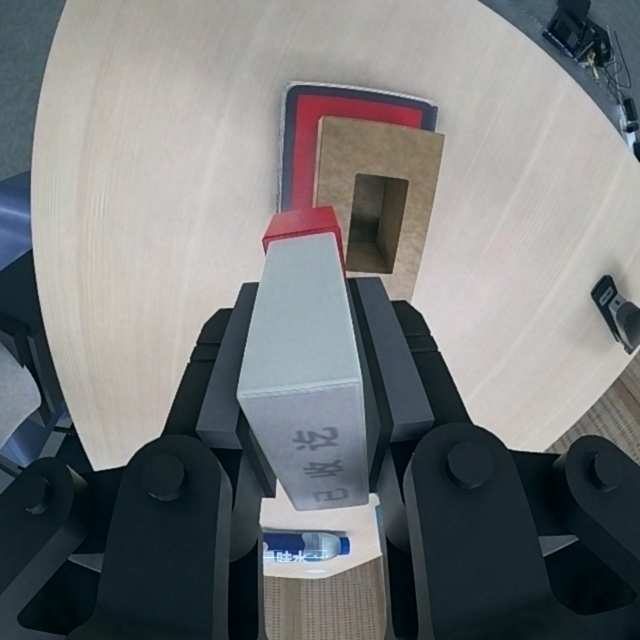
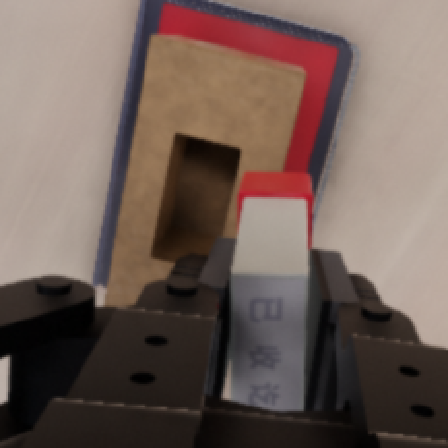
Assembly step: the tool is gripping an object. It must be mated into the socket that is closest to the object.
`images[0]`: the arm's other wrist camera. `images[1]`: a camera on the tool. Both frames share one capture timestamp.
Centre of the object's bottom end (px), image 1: [312, 270]
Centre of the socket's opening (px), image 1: [375, 226]
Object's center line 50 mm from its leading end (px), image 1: [316, 391]
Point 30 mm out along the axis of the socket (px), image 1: [393, 255]
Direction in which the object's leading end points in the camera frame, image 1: [-0.03, -0.55, 0.84]
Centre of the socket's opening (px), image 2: [195, 204]
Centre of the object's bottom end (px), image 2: [275, 240]
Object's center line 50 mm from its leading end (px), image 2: [270, 322]
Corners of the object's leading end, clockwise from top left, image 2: [243, 170], [310, 172], [305, 306], [243, 304]
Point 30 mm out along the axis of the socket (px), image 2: [180, 231]
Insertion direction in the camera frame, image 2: [-0.02, -0.30, 0.95]
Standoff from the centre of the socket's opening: 34.8 mm
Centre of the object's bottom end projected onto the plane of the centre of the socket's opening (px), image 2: [277, 208]
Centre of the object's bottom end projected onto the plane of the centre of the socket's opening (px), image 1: [311, 233]
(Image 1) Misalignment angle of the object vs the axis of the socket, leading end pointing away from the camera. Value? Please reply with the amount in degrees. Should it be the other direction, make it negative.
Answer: 1.3
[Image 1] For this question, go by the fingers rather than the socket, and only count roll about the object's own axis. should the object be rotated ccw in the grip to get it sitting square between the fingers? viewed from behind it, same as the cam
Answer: no
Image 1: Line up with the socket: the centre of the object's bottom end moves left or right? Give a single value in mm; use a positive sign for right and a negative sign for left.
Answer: 25.7
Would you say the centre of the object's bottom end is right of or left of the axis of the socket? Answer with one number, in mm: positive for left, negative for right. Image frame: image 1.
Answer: 25.7
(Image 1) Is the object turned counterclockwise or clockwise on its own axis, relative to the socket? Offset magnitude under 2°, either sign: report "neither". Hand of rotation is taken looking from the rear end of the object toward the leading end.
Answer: Counterclockwise
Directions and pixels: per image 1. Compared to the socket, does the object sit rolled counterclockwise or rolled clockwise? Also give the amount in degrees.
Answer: Counterclockwise, 12.3°
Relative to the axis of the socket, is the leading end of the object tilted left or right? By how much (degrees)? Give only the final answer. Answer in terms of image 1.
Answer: Left, 0.7°
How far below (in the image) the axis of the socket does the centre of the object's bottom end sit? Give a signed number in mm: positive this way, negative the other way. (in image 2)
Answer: 1.4
